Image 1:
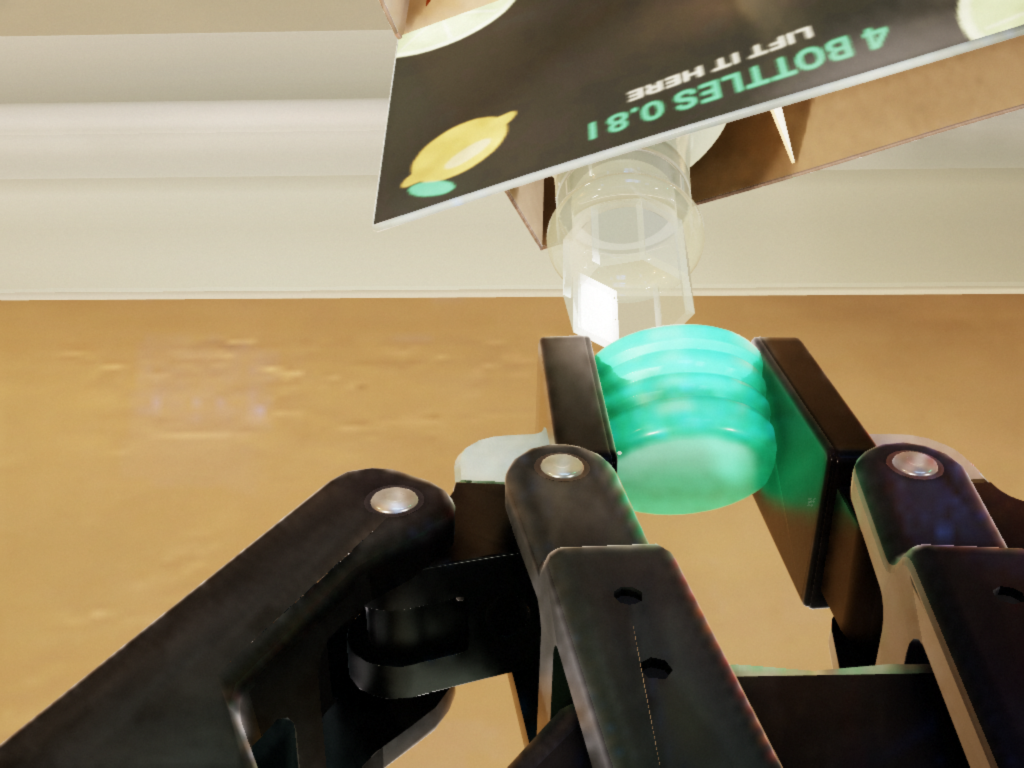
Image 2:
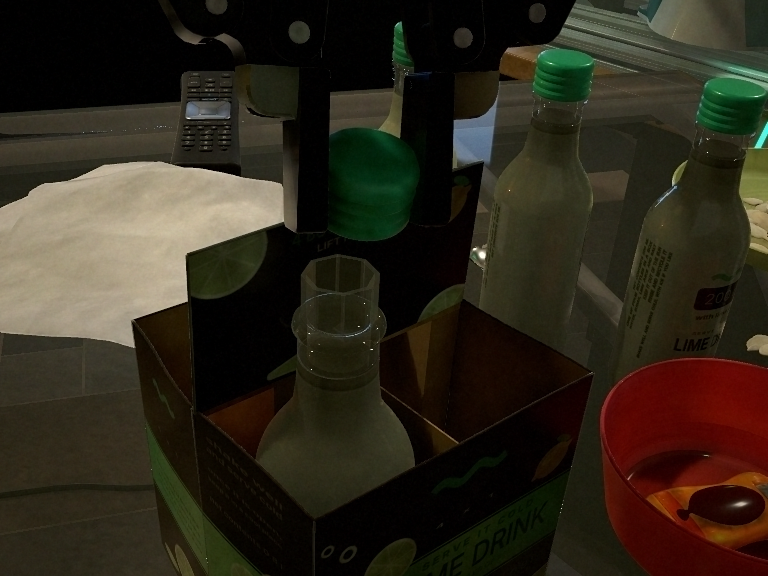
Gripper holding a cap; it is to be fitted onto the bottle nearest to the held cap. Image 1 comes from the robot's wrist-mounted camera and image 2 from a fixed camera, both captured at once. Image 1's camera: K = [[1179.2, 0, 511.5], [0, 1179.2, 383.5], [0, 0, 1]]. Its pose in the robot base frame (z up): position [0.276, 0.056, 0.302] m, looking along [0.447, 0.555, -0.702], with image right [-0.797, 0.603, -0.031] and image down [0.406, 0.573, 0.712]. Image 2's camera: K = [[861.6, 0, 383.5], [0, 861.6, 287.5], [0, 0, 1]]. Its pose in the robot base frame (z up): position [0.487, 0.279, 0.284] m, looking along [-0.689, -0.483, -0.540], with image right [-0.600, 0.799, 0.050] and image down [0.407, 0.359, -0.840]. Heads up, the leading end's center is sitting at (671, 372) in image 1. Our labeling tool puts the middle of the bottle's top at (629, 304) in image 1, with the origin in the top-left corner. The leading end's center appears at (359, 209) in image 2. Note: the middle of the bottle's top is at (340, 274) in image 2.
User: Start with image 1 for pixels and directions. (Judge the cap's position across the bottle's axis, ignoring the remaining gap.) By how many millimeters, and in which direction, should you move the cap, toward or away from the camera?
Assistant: 1.8 mm away from the camera
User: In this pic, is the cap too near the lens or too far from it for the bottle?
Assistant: Too near
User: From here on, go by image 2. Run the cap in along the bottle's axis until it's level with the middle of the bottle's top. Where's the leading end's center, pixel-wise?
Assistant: (357, 267)
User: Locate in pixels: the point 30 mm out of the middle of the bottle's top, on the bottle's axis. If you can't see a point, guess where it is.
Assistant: (343, 169)
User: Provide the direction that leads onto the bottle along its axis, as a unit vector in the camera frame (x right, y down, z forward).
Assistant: [-0.05, 0.84, 0.54]
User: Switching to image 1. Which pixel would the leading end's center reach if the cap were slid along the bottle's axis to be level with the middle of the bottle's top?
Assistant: (664, 292)
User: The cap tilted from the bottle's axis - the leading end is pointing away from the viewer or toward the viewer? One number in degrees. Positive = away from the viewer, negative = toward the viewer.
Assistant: -13
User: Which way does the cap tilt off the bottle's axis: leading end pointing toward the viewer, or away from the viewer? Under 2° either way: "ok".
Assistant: toward
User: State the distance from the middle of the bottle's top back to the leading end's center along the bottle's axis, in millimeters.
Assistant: 17.3
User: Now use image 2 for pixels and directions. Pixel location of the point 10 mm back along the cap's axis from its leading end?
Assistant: (365, 177)
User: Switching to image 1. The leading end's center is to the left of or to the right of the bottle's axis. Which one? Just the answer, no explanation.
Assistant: right
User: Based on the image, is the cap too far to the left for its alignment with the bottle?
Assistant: No
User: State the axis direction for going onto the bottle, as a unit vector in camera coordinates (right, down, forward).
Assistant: [0.03, -0.71, 0.70]
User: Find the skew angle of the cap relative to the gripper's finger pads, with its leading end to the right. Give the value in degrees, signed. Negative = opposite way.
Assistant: -1
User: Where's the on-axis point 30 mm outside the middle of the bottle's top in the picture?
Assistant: (637, 450)
